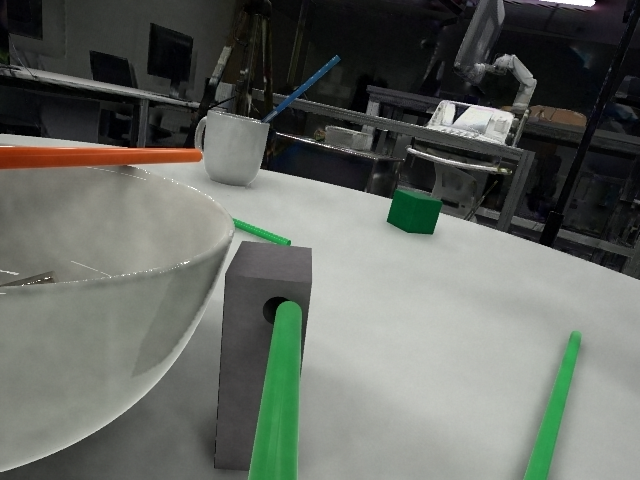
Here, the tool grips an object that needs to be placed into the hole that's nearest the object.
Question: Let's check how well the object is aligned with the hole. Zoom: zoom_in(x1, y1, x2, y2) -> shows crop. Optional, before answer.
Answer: zoom_in(230, 260, 330, 360)
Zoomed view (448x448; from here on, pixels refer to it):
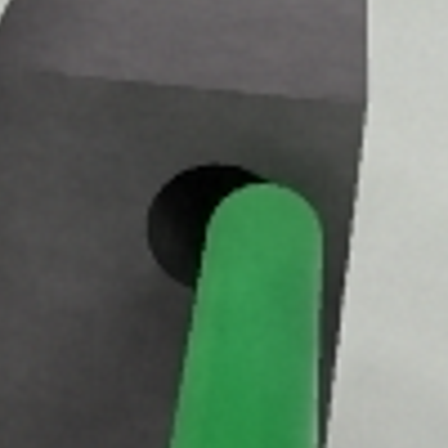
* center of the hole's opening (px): (218, 229)
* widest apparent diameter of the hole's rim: 144 px
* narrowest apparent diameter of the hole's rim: 129 px
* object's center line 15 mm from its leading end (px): (255, 335)
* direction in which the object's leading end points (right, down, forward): [-0.03, -0.25, 0.97]
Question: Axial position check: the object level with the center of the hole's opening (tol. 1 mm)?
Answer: yes
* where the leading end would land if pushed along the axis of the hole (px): (264, 233)
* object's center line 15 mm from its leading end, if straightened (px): (253, 345)
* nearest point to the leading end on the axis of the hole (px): (217, 233)
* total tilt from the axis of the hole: 3 degrees
